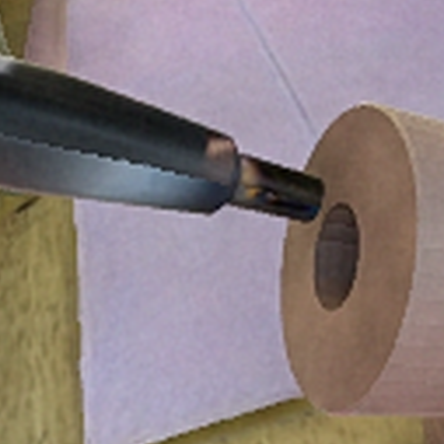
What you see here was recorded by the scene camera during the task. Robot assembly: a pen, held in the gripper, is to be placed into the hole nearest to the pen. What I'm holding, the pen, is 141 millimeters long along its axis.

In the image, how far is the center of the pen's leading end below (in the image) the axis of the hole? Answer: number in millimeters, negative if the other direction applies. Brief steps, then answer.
Leading end at (312, 200), hole at (334, 256)
Gap along the axis ≈ 4.9 mm
Pushed straight in, it lands at (351, 206)
Its miss has a component of 51.9 px up in the image
Scale that way ≈ 8.45 px/mm
Offset = 51.9 / 8.45 = 6.1 mm
Answer: -6.1
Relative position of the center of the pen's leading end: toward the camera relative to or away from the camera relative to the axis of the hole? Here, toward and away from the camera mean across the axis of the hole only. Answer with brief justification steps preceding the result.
Leading end at (312, 200), hole at (334, 256)
Gap along the axis ≈ 4.9 mm
Pushed straight in, it lands at (351, 206)
Its miss has a component of 8.8 px toward the camera
Scale that way ≈ 3.55 px/mm
Offset = 8.8 / 3.55 = 2.5 mm
Answer: Toward
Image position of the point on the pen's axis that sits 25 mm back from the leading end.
(96, 140)
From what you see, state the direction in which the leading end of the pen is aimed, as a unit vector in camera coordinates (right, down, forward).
[0.85, 0.18, 0.49]
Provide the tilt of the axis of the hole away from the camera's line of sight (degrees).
66°
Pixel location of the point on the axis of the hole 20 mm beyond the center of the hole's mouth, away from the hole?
(170, 236)
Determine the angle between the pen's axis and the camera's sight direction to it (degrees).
63°
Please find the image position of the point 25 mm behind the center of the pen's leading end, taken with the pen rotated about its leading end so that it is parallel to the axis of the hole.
(89, 168)
